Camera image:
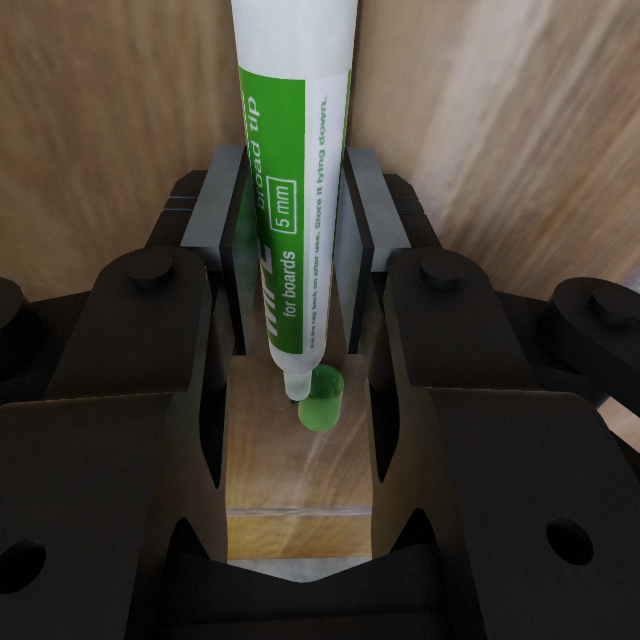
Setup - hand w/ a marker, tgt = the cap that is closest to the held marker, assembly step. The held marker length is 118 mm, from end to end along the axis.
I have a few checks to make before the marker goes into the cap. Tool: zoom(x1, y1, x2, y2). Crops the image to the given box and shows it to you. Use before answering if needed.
zoom(190, 310, 370, 490)
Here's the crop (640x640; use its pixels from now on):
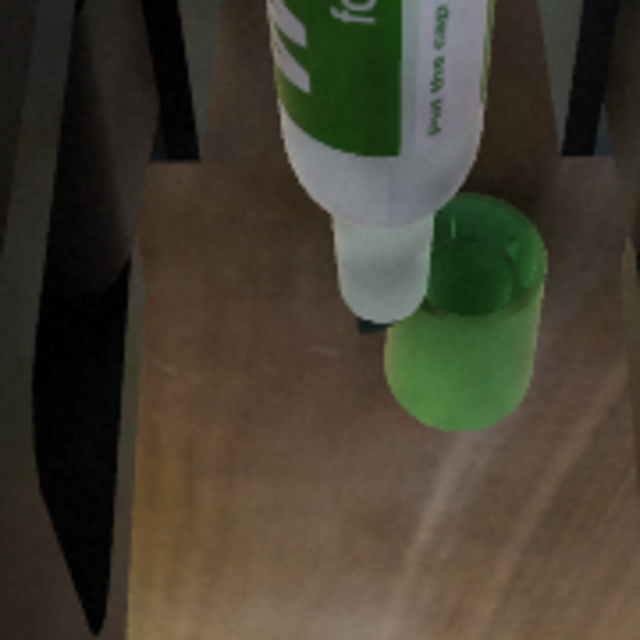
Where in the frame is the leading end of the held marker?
(374, 328)
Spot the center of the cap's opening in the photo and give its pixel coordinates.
(470, 256)
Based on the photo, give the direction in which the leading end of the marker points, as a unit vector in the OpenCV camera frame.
[-0.04, 0.69, 0.72]
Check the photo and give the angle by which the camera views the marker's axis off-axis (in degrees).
32°
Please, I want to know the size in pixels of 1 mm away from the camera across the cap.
8.6
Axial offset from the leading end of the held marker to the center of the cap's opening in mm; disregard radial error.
2 mm
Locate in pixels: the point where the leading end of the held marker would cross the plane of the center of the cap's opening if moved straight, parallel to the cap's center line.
(374, 337)
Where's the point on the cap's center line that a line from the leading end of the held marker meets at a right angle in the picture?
(471, 246)
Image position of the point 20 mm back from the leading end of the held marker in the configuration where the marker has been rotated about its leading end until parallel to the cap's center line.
(375, 217)
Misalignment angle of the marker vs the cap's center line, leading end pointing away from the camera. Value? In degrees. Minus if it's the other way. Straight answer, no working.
-4
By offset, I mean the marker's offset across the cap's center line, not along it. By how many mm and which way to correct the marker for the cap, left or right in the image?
9 mm right
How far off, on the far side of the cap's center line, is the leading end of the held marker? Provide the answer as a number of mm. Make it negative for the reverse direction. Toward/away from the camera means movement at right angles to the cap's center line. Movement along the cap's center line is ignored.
-10
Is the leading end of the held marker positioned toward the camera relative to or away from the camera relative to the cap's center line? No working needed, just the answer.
toward
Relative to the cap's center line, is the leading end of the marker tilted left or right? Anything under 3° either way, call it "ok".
ok
